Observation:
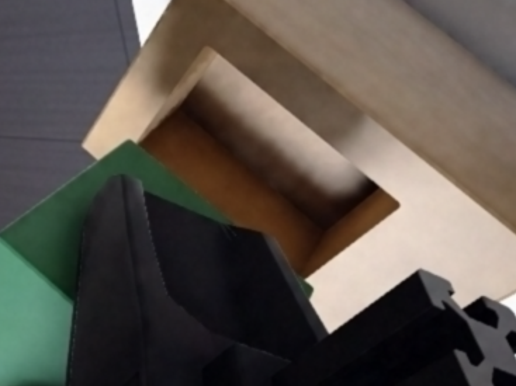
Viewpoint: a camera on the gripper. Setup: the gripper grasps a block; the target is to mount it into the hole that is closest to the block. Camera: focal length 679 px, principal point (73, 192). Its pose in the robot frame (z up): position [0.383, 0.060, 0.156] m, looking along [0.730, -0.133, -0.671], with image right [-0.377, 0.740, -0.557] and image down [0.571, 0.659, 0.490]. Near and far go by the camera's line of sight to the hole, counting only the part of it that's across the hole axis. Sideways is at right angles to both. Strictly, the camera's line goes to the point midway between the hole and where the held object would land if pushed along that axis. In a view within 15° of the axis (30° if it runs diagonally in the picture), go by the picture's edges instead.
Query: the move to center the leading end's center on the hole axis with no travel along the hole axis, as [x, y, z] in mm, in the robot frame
[-4.6, 0.4, 0.0]

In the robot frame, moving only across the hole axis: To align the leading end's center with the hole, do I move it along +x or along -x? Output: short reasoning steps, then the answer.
Move right ≈ 0.7 mm, along [-0.07, 1.00, 0.00]
Move to the far side ≈ -4.5 mm, along [1.00, 0.07, 0.00]
x: 0.7 × -0.07 + -4.5 × 1.0 = -4.5 mm
So: -x

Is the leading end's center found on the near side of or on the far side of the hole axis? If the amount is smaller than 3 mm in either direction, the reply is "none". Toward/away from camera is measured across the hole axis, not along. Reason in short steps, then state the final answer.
Leading end at (178, 258), hole at (251, 175)
Gap along the axis ≈ 25.2 mm
Pushed straight in, it lands at (236, 187)
Its miss has a component of 18.7 px to the far side
Scale that way ≈ 4.14 px/mm
Offset = 18.7 / 4.14 = 4.5 mm
So: Far side

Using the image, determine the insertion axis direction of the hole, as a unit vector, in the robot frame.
[0.00, 0.00, -1.00]

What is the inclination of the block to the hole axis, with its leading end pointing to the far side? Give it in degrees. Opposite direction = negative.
+9

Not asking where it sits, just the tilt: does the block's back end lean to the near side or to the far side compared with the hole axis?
Near side

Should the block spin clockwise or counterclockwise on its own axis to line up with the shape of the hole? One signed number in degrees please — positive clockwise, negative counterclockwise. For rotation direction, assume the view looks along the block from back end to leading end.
+3

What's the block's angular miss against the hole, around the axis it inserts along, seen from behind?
3 degrees counterclockwise
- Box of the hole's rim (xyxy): [130, 43, 402, 290]
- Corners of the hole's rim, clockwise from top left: (206, 43), (402, 205), (291, 290), (130, 150)
